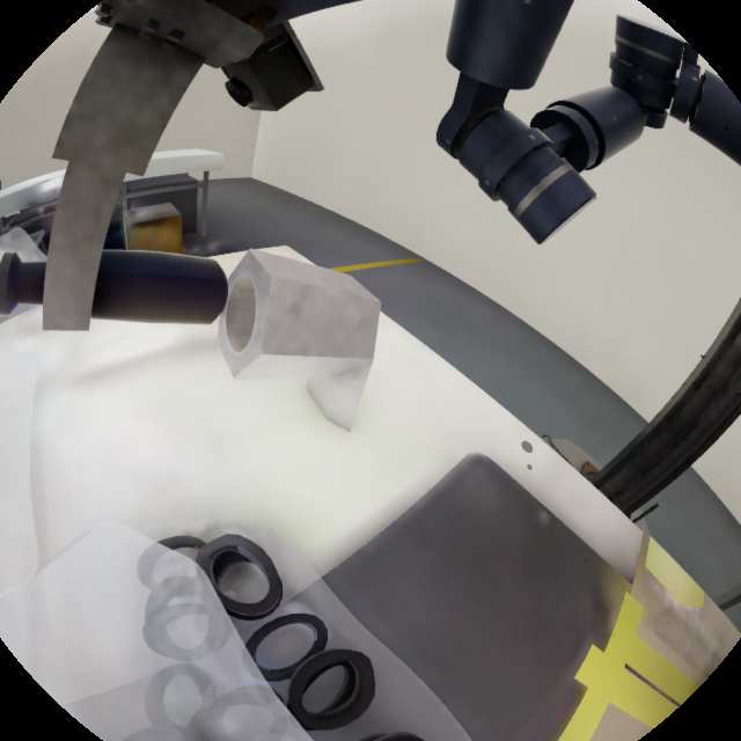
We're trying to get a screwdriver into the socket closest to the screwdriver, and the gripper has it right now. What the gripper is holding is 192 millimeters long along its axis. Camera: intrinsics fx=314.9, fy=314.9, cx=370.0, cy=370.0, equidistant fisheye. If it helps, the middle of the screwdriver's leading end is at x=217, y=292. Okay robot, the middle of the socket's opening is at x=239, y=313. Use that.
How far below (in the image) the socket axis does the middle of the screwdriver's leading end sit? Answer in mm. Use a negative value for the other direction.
-8
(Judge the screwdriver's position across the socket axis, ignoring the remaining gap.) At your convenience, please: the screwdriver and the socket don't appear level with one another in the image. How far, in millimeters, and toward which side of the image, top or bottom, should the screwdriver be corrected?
Toward the bottom, 8 mm
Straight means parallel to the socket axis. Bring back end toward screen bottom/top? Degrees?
Toward screen top, 2.4°
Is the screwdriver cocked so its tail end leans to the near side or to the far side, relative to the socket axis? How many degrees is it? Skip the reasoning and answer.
6.4° to the near side
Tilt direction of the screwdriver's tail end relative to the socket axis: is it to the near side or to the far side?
near side
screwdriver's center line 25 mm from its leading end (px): x=162, y=288
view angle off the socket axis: 65.9°
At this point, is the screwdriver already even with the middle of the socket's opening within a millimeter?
no
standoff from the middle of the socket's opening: 11 mm
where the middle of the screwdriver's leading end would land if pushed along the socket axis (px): x=240, y=296
